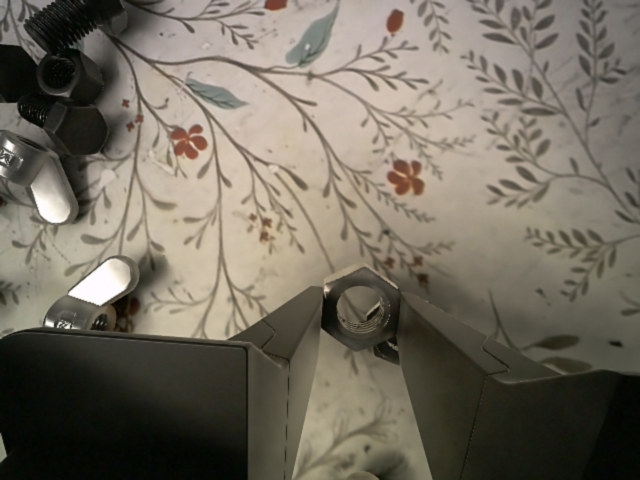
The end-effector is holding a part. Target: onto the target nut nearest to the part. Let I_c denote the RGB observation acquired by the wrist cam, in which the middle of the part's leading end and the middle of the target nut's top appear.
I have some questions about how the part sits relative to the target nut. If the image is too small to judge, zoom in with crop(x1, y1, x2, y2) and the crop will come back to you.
crop(270, 180, 530, 440)
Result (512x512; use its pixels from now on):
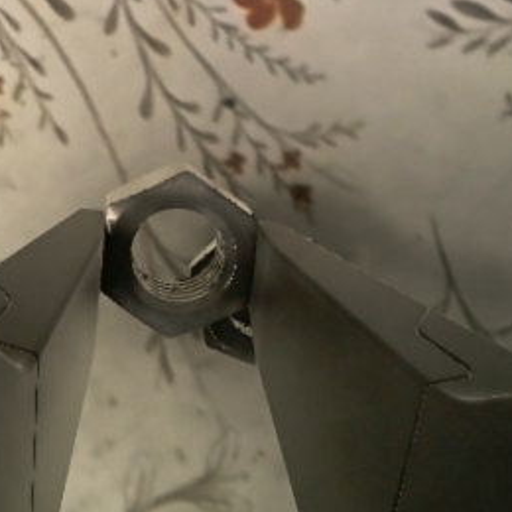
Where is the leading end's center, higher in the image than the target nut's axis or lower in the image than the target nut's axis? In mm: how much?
10 mm higher
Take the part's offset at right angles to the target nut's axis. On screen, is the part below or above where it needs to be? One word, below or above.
above
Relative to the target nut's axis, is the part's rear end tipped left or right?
right
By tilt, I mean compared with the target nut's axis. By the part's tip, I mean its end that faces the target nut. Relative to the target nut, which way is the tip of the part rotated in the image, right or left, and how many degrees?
Left, 6 degrees
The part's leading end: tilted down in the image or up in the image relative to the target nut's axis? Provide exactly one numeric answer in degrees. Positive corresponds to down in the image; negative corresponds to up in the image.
-11
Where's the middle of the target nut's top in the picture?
(264, 296)
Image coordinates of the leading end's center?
(172, 236)
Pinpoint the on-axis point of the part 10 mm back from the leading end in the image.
(177, 254)
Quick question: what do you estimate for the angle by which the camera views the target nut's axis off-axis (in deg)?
10
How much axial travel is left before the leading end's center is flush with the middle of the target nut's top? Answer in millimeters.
Hard to tell when looking along the axis: roughly 0 to 9 mm. A side view would settle it.
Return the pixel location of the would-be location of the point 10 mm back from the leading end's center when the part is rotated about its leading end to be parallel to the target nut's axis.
(170, 241)
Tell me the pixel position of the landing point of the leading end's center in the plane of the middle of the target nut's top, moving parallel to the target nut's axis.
(173, 234)
